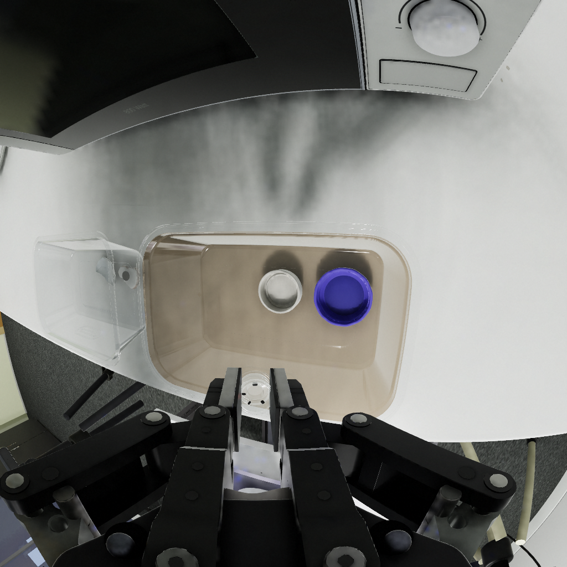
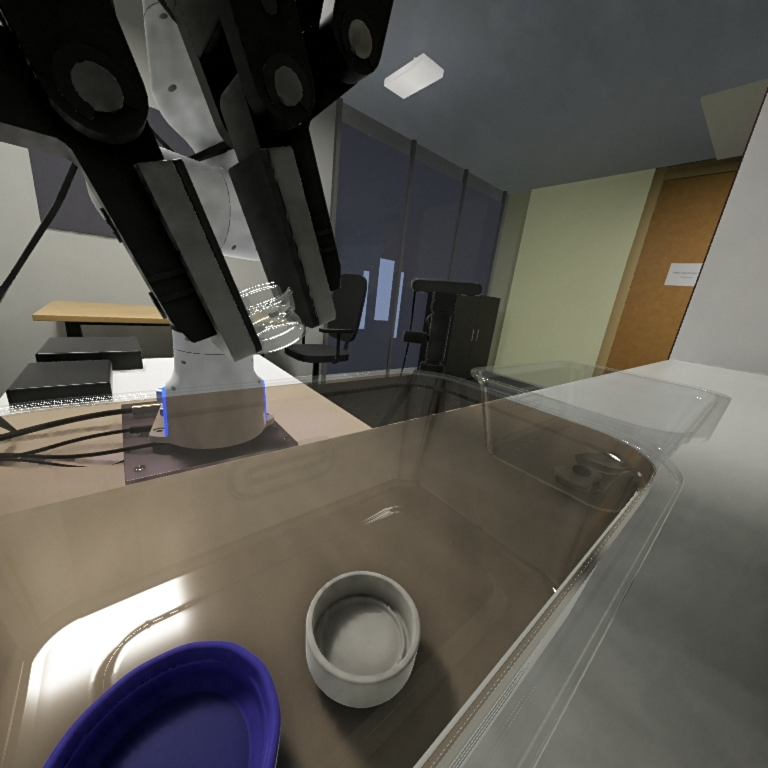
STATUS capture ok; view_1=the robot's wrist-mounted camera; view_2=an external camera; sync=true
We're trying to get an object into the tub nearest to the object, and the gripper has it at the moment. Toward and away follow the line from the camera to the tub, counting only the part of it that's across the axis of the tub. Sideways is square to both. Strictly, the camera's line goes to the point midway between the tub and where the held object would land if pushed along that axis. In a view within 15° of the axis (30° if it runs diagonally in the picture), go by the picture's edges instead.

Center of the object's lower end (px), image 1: (254, 387)
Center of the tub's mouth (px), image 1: (251, 327)
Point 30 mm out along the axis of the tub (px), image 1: (225, 345)
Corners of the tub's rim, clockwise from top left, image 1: (141, 233), (415, 237), (388, 427), (152, 378)
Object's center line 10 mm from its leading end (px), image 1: (255, 396)
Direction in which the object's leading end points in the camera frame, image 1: [-0.16, -0.09, 0.98]
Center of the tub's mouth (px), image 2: (352, 440)
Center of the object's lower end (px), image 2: (276, 337)
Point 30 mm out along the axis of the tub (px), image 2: (363, 322)
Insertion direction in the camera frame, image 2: [-0.11, 0.96, 0.28]
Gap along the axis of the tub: 22.4 mm
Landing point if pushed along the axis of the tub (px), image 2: (275, 415)
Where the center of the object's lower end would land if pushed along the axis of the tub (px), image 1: (270, 368)
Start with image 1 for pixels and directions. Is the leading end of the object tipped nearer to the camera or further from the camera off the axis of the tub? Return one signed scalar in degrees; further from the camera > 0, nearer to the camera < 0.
21.1
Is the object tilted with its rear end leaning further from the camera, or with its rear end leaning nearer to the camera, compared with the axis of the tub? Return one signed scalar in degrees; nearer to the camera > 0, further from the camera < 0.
21.1
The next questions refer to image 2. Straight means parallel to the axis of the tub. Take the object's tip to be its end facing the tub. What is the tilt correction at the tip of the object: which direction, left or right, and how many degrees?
Left, 21.1°
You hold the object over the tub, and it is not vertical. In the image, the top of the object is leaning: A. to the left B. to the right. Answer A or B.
A
